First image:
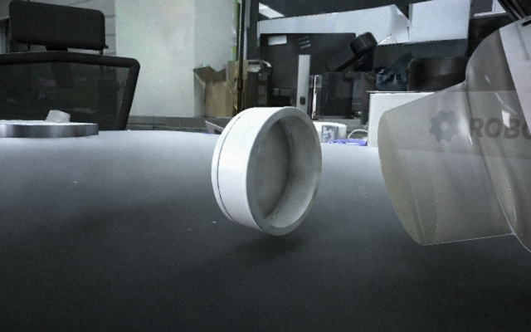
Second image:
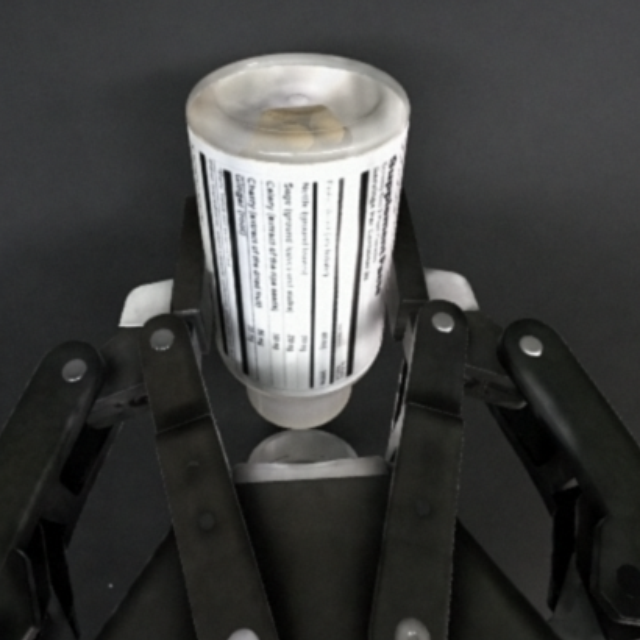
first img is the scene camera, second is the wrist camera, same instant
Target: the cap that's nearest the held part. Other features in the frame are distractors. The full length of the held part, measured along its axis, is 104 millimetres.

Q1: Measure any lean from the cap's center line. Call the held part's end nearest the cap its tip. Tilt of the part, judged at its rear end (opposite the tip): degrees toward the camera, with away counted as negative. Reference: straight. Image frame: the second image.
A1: 21°
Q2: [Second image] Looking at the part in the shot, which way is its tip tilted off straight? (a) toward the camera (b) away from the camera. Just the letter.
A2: b
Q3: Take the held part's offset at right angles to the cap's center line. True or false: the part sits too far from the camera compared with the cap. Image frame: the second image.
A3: False
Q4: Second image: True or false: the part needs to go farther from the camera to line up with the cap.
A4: True
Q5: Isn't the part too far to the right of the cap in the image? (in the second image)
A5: No
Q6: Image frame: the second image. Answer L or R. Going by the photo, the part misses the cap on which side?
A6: L
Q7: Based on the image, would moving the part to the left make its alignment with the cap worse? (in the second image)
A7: Yes
